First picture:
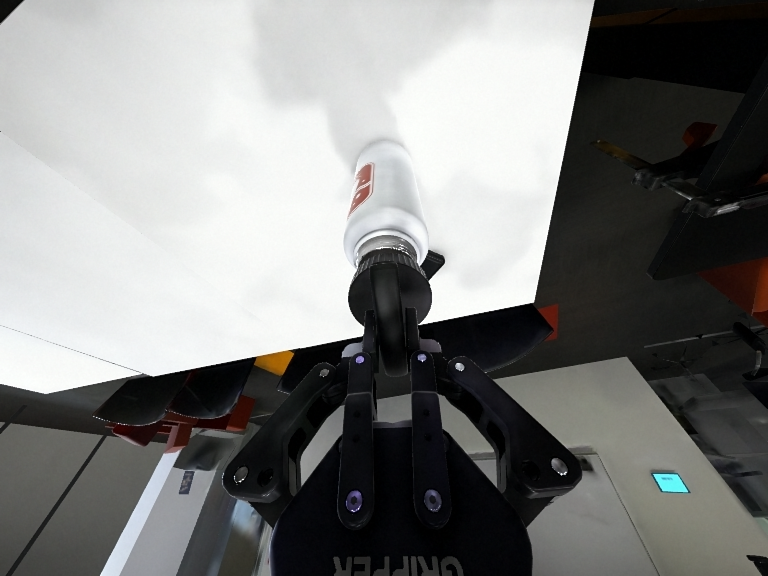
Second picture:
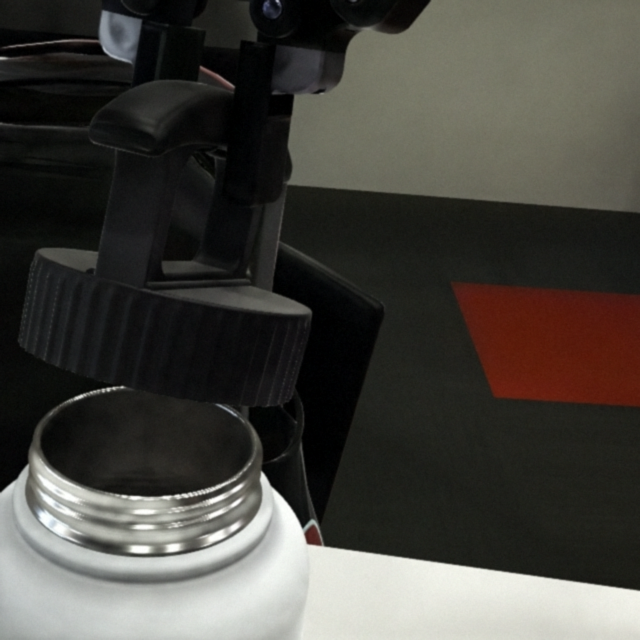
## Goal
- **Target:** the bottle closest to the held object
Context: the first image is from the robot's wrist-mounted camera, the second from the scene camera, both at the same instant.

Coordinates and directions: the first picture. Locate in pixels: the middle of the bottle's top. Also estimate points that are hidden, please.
(386,271)
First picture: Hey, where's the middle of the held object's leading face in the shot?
(389,288)
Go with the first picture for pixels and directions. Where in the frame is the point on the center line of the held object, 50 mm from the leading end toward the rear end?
(390,322)
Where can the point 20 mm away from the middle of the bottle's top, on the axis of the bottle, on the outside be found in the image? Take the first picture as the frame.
(386,286)
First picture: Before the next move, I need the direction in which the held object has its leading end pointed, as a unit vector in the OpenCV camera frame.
[0.00, -0.48, 0.88]
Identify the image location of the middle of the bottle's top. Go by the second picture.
(147,436)
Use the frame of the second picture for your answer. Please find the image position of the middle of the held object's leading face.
(157,367)
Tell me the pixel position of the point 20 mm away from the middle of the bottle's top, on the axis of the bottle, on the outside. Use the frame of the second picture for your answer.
(150,367)
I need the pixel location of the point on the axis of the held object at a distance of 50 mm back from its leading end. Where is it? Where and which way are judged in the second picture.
(201,168)
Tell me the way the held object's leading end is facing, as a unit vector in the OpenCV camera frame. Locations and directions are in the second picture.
[-0.23, 0.97, 0.11]
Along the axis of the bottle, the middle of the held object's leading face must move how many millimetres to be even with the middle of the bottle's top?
21 mm
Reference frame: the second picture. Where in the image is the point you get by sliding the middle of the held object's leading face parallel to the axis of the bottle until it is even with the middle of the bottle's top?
(153,441)
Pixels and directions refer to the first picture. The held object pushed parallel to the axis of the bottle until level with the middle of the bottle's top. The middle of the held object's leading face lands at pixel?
(389,271)
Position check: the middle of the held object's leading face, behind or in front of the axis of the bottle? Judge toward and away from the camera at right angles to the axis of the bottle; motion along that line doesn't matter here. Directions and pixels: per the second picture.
in front
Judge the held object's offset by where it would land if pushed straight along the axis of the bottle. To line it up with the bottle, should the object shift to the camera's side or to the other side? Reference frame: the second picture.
the other side
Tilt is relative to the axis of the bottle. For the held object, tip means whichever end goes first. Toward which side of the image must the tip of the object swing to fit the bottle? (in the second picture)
Right
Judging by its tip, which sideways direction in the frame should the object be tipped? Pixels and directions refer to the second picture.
Right
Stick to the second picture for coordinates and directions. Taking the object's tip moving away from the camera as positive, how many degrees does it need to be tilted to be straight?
17°
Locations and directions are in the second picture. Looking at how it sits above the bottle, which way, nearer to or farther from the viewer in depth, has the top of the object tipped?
Away from the viewer
